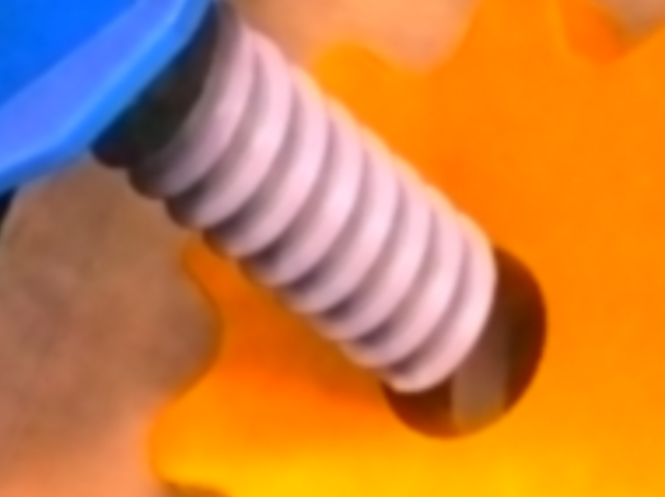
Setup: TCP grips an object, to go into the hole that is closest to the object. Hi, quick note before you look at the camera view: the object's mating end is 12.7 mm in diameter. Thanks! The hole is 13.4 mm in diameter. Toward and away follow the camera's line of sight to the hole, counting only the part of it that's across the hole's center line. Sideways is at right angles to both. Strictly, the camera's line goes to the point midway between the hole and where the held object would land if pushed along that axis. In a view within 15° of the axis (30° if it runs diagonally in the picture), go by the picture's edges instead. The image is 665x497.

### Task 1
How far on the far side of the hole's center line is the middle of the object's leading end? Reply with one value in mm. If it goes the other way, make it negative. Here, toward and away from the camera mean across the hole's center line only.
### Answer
-0.3

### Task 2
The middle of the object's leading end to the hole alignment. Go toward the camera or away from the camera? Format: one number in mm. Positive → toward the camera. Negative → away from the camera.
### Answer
-0.3

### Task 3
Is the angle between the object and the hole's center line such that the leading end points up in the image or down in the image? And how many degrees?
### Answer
down, 9°

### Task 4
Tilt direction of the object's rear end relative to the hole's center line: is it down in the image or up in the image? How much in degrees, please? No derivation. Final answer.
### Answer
up, 9°
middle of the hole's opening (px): (459, 342)
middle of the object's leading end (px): (436, 321)
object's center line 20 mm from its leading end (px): (269, 182)
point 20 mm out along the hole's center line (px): (283, 256)
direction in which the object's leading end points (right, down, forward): [0.59, 0.39, 0.71]
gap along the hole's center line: 3.7 mm
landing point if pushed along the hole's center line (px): (466, 336)
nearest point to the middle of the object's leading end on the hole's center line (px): (429, 327)
